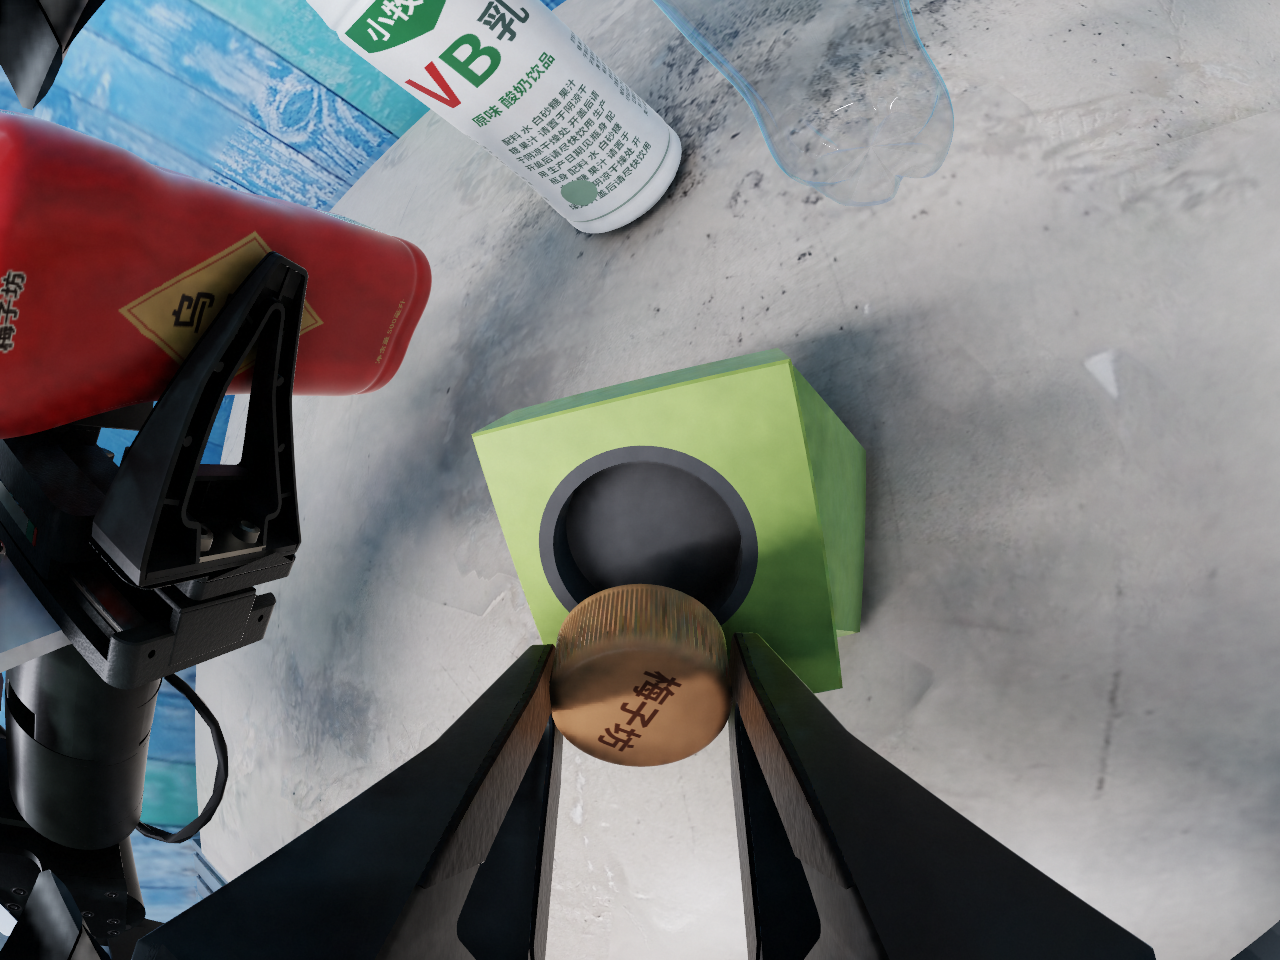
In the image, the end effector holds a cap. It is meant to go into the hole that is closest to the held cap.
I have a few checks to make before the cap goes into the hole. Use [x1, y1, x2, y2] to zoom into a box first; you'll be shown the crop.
[320, 320, 880, 880]
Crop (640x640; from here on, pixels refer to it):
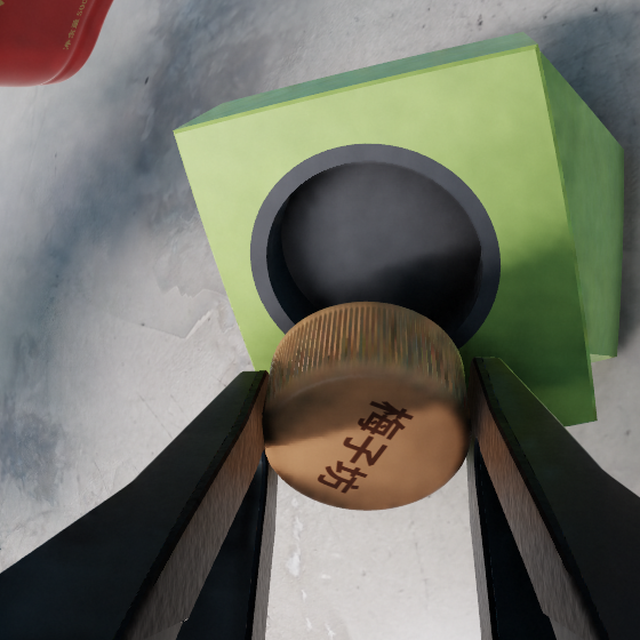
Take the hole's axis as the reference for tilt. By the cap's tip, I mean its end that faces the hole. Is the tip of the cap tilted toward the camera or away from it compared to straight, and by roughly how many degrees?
Toward the camera, 4.5°
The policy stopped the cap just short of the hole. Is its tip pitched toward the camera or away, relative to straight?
Its tip is pitched toward the camera.
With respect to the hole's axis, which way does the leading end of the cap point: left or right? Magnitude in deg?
left, 8.1°
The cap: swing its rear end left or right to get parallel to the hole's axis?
left
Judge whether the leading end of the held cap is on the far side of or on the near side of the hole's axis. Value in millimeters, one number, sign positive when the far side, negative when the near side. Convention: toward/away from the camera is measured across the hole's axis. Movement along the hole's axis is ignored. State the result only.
17.1
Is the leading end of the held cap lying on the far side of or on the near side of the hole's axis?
far side
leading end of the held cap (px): (366, 380)
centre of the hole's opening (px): (372, 267)
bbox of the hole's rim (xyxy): [266, 161, 482, 360]
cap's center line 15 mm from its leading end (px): (365, 449)
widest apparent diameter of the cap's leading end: 193 px
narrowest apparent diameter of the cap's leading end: 147 px
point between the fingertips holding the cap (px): (367, 397)
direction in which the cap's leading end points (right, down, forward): [0.02, -0.39, 0.92]
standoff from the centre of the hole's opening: 4.3 mm
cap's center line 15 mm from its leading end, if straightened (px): (352, 439)
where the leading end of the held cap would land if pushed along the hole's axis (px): (370, 365)
